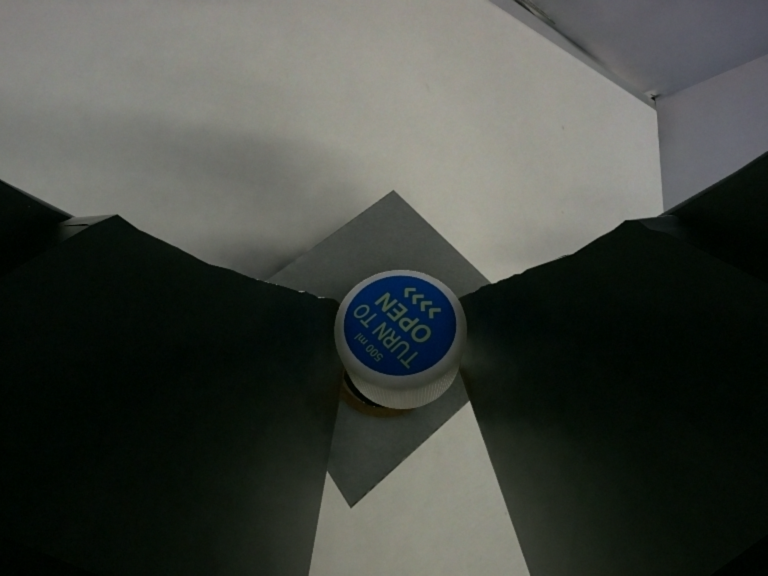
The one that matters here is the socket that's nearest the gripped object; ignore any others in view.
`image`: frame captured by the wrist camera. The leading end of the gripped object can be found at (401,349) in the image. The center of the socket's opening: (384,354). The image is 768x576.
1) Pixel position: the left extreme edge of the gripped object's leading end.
(344,350)
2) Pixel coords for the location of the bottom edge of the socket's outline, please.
(384,407)
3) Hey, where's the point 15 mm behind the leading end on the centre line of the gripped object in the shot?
(399,322)
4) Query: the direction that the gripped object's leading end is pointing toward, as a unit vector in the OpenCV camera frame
[0.08, 0.56, 0.82]
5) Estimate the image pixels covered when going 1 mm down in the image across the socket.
3.0
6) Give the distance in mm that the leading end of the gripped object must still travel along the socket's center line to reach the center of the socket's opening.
Unclear when looking along the axis: about 17 to 29 mm. A look from the side would settle it.
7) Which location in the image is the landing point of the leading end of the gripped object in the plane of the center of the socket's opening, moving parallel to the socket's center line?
(403,362)
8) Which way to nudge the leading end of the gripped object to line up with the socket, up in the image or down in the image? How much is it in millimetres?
up, 3 mm
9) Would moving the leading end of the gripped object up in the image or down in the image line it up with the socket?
up
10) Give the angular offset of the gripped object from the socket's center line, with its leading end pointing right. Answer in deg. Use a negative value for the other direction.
0
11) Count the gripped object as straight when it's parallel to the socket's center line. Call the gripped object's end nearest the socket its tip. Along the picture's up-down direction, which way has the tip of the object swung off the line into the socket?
Downward
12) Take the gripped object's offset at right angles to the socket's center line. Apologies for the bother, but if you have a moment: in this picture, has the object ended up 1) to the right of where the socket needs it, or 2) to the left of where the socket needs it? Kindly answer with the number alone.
1
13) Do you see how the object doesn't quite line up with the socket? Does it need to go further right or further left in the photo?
It needs to go further left.
